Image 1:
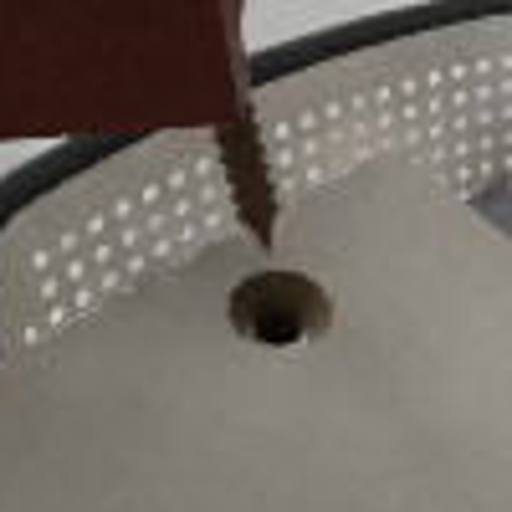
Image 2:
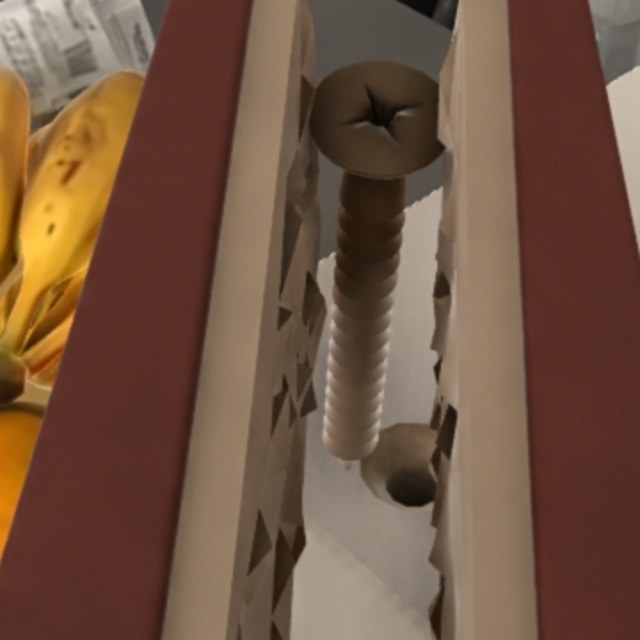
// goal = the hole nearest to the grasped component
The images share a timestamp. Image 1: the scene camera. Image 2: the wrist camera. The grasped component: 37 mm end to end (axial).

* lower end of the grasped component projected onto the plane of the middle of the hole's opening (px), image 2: [346, 478]
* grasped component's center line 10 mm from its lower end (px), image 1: [242, 153]
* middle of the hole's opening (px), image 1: [279, 309]

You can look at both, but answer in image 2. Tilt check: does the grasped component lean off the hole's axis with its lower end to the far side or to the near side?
far side

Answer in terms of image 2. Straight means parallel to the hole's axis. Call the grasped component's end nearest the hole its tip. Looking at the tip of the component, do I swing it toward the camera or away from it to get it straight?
Toward
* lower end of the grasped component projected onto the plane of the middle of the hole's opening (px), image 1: [268, 260]

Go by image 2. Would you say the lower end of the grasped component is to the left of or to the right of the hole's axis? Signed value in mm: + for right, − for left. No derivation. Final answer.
-4.5

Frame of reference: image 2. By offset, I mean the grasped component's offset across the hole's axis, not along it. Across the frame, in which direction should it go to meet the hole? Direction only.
right

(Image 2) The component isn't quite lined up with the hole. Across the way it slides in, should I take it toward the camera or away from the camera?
away

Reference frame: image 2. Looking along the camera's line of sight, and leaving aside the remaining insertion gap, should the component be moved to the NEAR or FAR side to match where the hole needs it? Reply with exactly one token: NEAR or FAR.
FAR

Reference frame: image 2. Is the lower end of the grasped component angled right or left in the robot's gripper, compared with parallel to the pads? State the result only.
left
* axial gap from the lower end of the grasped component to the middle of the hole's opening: 0.7 mm
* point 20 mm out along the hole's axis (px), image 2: [445, 243]
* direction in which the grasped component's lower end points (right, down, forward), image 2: [-0.08, 0.69, 0.72]
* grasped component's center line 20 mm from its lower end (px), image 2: [363, 304]
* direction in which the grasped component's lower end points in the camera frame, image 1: [0.24, 0.62, 0.75]
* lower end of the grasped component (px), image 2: [347, 471]
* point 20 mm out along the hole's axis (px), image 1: [294, 96]
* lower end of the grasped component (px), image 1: [269, 253]
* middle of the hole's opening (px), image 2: [415, 465]
